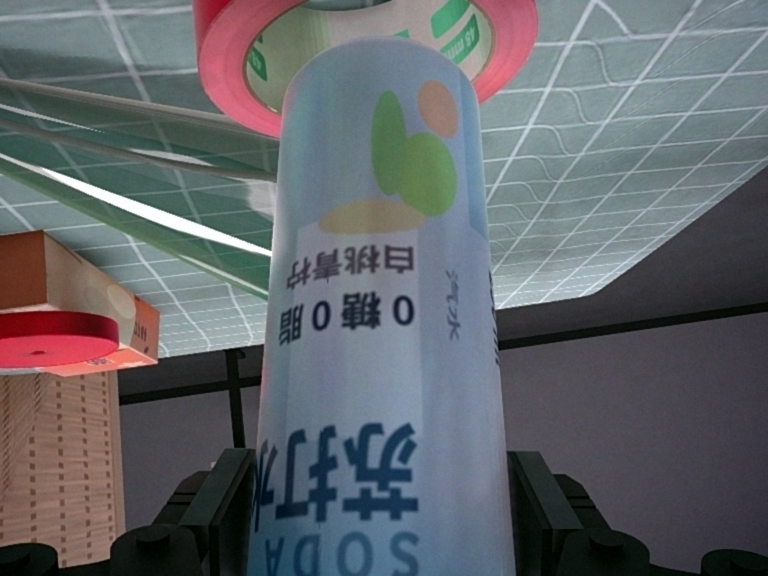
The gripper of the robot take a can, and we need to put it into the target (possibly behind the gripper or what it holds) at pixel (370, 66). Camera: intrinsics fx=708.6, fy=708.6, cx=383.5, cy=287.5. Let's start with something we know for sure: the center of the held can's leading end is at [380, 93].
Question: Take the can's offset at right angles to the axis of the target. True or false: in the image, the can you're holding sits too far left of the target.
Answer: False

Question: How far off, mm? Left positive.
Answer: -1.7 mm

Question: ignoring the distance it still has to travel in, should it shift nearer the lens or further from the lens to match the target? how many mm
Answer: further from the lens, 18.6 mm

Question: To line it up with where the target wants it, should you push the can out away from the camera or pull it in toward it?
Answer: Push out

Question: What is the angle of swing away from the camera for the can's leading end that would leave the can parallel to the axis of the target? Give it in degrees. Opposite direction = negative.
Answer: -12

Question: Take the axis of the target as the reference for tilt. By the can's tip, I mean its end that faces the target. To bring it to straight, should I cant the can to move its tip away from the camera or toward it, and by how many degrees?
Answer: Tip toward the camera, 12°

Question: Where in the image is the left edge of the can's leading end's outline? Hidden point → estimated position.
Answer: [300, 99]

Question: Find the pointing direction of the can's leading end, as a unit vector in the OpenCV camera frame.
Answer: [0.00, -0.90, 0.44]

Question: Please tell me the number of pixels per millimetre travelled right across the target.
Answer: 3.3

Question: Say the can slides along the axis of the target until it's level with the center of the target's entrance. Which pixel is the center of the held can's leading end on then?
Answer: [370, 29]
